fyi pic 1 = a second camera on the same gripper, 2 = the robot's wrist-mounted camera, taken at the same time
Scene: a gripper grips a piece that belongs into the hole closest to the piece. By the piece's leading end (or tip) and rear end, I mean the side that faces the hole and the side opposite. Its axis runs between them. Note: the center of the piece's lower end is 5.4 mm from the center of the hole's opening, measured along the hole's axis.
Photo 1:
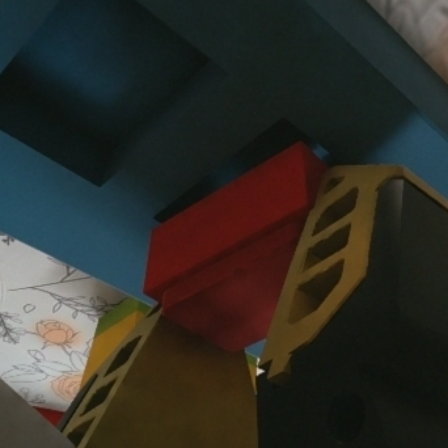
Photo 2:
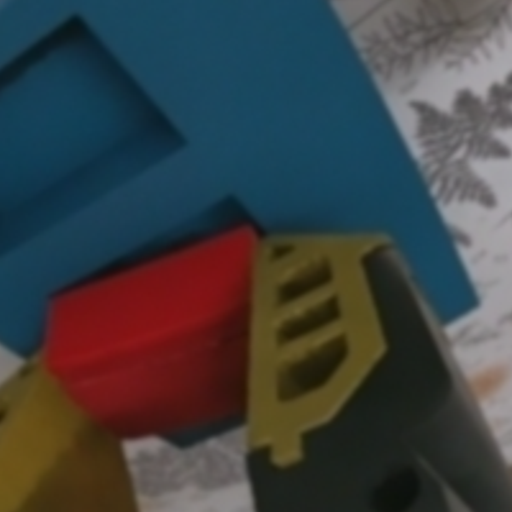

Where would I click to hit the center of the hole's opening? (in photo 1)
(262, 205)

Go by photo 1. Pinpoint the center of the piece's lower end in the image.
(262, 220)

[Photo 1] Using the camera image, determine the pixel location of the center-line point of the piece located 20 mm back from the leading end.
(264, 286)

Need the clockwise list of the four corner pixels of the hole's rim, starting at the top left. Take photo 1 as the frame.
(151, 218), (283, 116), (378, 191), (246, 272)

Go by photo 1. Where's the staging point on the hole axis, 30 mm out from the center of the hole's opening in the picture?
(255, 303)

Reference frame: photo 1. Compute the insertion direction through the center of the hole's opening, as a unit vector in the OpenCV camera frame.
[0.01, -0.70, 0.72]

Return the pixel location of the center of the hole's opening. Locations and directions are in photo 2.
(176, 287)

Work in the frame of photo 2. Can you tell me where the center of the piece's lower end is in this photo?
(177, 306)

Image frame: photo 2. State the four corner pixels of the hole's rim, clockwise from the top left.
(46, 296), (232, 192), (302, 274), (133, 359)

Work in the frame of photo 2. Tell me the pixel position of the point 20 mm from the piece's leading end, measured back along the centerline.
(182, 379)

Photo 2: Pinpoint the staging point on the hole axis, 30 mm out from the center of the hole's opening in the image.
(194, 397)

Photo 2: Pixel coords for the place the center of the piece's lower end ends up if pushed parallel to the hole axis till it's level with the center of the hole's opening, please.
(175, 288)

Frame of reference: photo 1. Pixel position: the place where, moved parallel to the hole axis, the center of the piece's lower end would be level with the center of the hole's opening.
(263, 204)

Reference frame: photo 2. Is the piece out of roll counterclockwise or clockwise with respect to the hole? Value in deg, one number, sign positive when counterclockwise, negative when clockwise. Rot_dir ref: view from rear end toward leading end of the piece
-8

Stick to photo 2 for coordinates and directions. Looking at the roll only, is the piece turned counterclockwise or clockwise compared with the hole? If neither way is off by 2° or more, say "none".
Clockwise

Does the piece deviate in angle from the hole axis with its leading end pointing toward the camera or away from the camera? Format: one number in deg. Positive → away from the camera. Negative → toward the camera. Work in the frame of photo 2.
2

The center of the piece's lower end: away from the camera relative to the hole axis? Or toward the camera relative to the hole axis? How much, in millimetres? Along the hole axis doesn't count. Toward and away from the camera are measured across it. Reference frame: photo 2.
Away, 0.1 mm

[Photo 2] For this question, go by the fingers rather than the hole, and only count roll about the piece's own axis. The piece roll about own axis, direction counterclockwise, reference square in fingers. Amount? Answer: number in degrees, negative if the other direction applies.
-8
